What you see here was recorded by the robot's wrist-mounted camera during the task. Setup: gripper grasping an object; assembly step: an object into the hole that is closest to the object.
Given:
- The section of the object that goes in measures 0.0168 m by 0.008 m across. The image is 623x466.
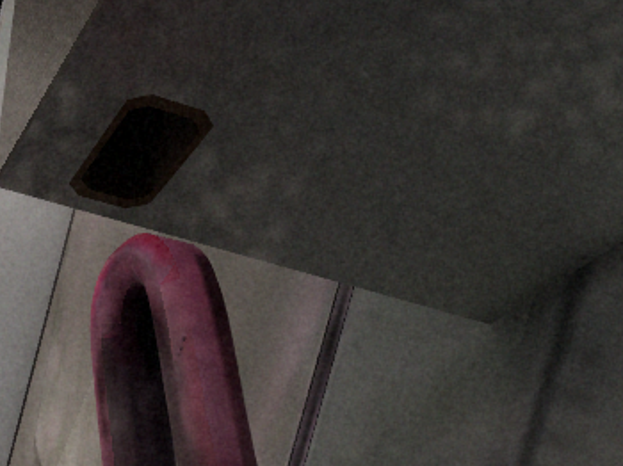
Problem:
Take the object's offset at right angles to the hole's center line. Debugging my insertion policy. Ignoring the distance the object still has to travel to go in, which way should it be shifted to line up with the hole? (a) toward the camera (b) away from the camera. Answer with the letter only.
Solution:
b

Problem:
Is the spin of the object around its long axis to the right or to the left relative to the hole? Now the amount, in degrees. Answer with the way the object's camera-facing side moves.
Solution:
right, 10°

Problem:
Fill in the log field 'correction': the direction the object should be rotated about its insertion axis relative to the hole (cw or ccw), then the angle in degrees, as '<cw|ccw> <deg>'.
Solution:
ccw 10

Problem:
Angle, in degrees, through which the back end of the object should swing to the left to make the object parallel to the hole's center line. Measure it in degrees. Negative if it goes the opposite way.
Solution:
11

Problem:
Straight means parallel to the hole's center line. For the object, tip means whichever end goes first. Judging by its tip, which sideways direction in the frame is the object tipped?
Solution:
Left

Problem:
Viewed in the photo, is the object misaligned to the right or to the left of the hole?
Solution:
Right

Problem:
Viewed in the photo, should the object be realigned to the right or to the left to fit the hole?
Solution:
Left
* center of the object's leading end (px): [142, 246]
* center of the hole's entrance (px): [138, 155]
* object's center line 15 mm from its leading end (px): [163, 372]
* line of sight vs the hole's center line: 53°
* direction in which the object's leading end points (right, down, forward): [-0.11, -0.90, 0.43]
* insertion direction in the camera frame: [0.08, -0.90, 0.42]
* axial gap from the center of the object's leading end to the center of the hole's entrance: 16.0 mm
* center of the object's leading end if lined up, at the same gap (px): [131, 274]
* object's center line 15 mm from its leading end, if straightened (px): [135, 373]
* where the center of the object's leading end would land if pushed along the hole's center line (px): [148, 125]
